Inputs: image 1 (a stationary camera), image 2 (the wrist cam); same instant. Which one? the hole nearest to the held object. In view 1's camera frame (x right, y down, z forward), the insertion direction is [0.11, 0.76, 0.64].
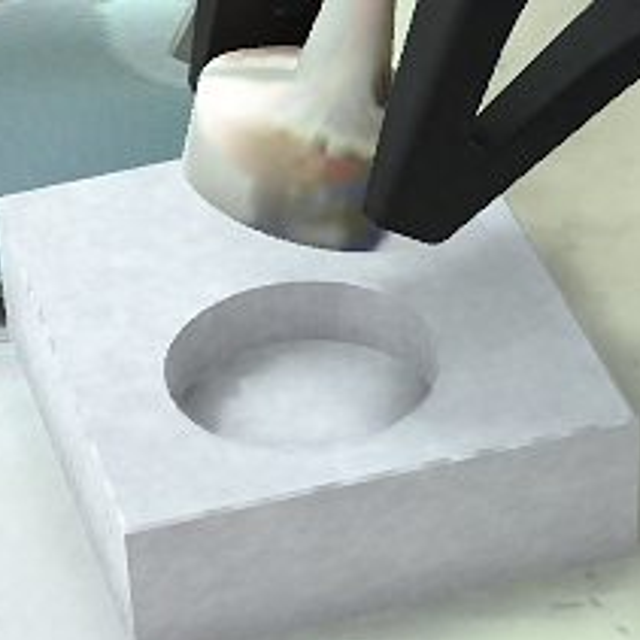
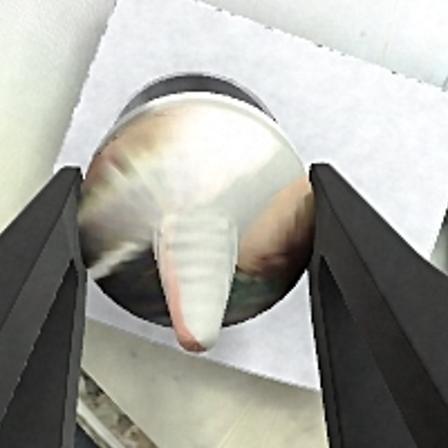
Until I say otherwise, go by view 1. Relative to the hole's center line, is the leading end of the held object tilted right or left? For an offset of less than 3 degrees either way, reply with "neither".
left

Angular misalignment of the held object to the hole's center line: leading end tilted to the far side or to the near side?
near side

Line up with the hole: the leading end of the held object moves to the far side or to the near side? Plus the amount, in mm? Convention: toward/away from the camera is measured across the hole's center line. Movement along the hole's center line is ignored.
2.3 mm to the near side

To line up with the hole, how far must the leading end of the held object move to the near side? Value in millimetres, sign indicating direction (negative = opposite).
2.3

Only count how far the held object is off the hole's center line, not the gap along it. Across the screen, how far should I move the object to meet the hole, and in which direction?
3.2 mm to the left

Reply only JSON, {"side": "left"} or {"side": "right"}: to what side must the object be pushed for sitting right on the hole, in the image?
{"side": "left"}
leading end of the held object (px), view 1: [315, 192]
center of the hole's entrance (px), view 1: [301, 362]
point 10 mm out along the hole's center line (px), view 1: [298, 305]
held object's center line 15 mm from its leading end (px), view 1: [340, 91]
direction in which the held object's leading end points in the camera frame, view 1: [-0.17, 0.84, 0.51]
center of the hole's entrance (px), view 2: [193, 163]
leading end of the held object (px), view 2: [196, 196]
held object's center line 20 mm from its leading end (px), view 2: [196, 253]
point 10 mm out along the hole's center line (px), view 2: [194, 166]
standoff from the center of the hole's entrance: 27.0 mm
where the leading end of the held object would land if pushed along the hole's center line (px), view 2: [193, 182]
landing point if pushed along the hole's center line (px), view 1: [324, 351]

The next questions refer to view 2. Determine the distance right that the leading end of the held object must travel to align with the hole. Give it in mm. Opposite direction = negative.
-0.1

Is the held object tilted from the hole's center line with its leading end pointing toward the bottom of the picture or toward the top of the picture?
up
